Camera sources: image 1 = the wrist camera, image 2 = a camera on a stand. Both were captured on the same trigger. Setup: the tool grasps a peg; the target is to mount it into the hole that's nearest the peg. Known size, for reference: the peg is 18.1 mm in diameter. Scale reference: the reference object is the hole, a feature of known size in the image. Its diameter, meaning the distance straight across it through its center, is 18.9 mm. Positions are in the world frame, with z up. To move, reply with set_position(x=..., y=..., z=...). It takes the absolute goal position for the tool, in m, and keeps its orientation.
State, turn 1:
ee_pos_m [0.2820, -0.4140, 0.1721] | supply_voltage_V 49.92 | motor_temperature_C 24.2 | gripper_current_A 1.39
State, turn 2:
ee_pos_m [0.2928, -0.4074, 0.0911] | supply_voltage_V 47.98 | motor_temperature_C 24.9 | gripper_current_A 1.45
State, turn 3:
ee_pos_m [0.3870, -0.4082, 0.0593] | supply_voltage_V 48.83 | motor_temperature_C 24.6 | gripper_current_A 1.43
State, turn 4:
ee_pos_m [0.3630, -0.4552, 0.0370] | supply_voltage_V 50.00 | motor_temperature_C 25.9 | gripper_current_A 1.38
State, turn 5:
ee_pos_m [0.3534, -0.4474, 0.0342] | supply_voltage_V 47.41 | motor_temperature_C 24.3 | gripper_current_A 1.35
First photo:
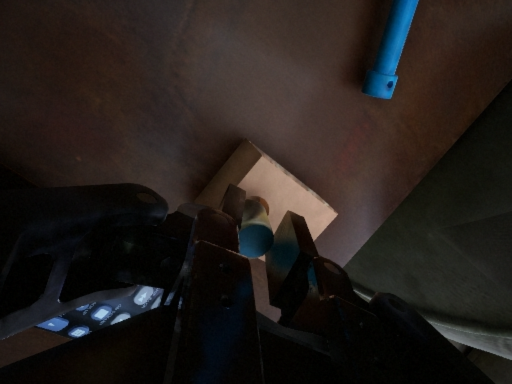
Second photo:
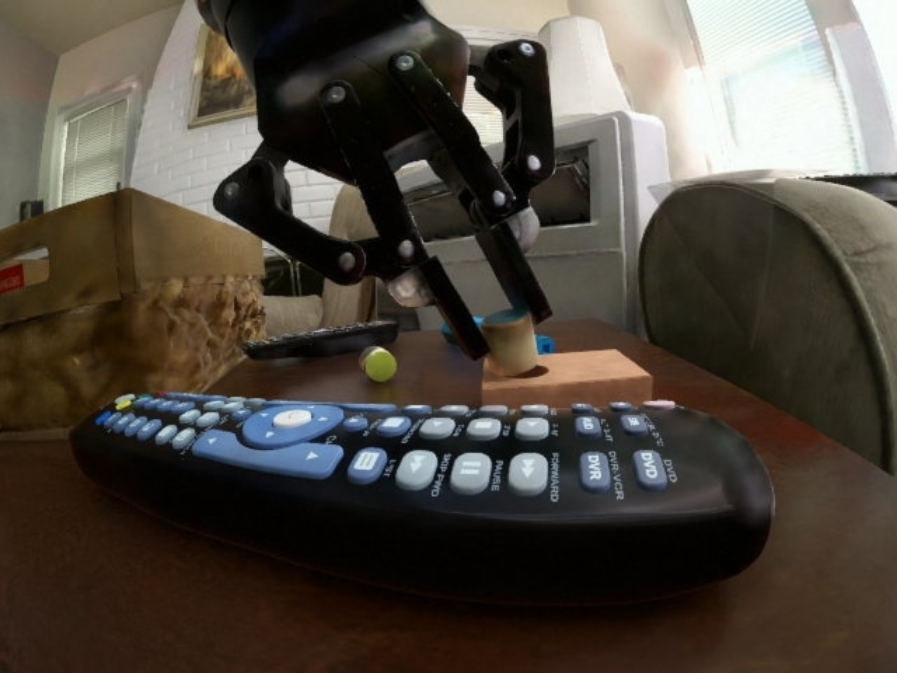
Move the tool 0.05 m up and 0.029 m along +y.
set_position(x=0.3534, y=-0.4184, z=0.0842)
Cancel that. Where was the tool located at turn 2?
[0.2928, -0.4074, 0.0911]
